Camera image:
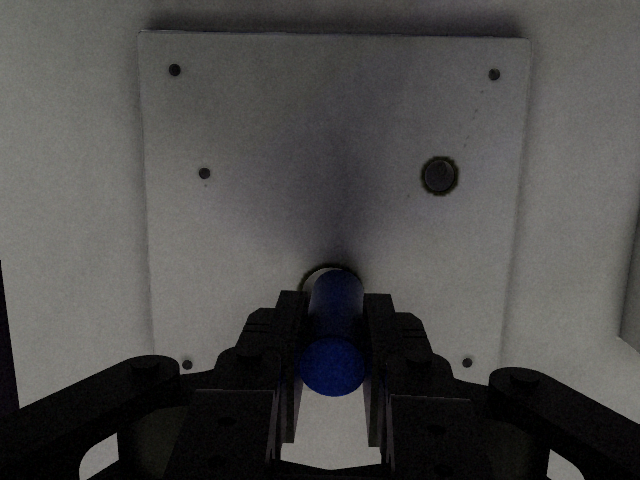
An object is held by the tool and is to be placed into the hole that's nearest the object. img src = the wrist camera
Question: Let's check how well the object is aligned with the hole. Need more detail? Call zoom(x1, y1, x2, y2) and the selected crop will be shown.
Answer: zoom(190, 190, 380, 380)
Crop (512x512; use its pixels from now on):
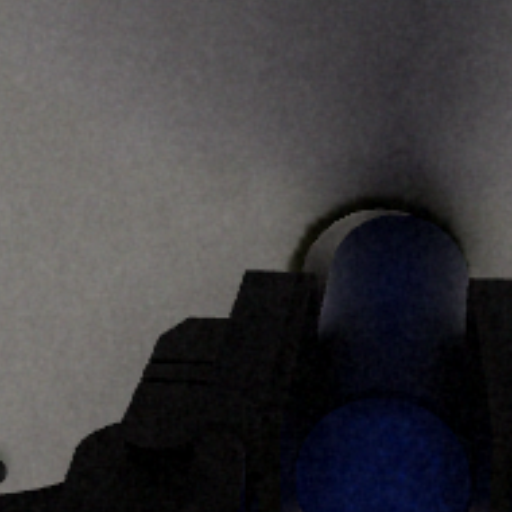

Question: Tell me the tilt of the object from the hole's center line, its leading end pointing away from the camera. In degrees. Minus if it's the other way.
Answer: +2

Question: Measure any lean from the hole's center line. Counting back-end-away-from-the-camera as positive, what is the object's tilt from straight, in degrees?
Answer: -2 degrees

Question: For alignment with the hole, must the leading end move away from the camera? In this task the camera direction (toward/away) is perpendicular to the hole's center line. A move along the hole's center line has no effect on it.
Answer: Yes

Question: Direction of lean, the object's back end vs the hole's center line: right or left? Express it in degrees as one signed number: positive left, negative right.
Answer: +5

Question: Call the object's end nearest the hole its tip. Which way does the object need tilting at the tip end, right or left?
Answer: Left
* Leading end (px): (399, 279)
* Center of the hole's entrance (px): (378, 283)
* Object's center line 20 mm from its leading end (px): (394, 346)
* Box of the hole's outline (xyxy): [301, 210, 455, 355]
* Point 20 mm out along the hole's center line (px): (389, 352)
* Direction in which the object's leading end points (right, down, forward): [0.05, -0.25, 0.97]
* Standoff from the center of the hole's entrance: 3.4 mm
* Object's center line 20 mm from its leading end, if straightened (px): (413, 349)
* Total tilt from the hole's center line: 6 deg
